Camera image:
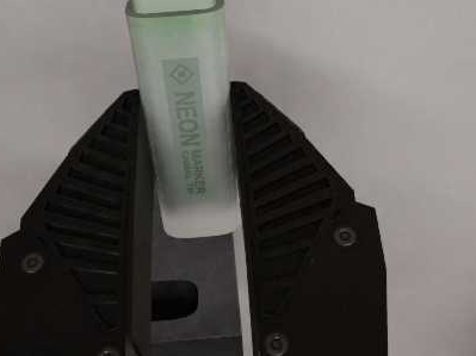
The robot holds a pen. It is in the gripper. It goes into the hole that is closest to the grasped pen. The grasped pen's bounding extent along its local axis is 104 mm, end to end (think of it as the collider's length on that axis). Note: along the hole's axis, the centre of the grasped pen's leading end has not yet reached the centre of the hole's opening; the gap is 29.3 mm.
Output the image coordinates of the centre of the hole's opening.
(160, 300)

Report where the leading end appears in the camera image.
(202, 223)

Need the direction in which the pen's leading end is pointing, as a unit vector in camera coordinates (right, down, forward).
[0.06, 0.80, 0.60]

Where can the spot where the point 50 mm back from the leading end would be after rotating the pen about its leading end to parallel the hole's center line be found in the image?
(188, 89)

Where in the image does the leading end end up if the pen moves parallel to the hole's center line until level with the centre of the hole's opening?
(208, 284)

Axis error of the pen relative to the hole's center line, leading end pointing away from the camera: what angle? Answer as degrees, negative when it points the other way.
0

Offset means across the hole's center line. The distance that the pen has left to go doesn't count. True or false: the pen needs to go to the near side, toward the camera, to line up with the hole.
True

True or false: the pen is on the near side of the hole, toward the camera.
False

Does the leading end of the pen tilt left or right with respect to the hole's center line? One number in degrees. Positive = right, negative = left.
1

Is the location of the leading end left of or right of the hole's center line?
right

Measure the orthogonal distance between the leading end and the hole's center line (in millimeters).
17.3 mm
